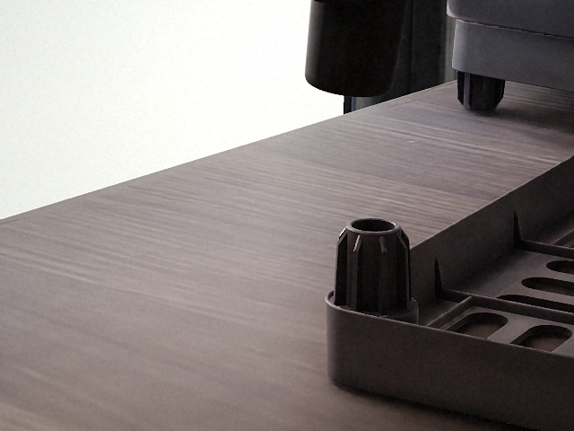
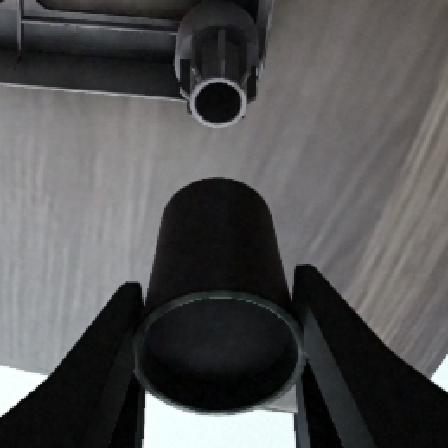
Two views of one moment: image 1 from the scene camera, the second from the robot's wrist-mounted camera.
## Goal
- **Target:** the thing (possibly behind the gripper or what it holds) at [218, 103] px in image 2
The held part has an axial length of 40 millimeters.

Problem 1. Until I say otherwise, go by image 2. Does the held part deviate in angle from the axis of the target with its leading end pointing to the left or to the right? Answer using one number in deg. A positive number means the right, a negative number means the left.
0
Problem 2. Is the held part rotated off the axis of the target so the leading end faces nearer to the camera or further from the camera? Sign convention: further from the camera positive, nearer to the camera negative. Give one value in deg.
+6
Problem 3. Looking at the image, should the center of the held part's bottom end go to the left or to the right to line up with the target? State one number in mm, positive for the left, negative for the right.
-0.6
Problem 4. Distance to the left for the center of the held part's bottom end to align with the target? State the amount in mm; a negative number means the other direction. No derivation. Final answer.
-0.6
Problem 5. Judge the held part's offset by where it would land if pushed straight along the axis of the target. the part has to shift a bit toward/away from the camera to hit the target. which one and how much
toward, 8.4 mm
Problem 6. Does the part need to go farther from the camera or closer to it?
Closer to the camera, by 8.4 mm.
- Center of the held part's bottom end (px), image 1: (347, 85)
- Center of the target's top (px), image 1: (373, 224)
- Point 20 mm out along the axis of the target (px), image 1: (376, 149)
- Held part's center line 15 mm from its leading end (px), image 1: (355, 28)
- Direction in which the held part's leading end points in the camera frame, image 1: [-0.11, 0.94, 0.33]
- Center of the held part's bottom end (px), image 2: (216, 222)
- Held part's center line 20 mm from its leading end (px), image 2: (217, 282)
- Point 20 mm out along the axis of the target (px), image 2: (218, 146)
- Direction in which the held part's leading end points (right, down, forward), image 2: [0.02, -0.38, 0.92]
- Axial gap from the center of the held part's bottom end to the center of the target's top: 35.7 mm
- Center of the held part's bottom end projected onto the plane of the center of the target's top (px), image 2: (215, 132)
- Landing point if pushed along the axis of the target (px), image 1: (344, 219)
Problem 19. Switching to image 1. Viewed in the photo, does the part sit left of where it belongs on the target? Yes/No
Yes
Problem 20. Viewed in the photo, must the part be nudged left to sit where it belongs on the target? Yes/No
No
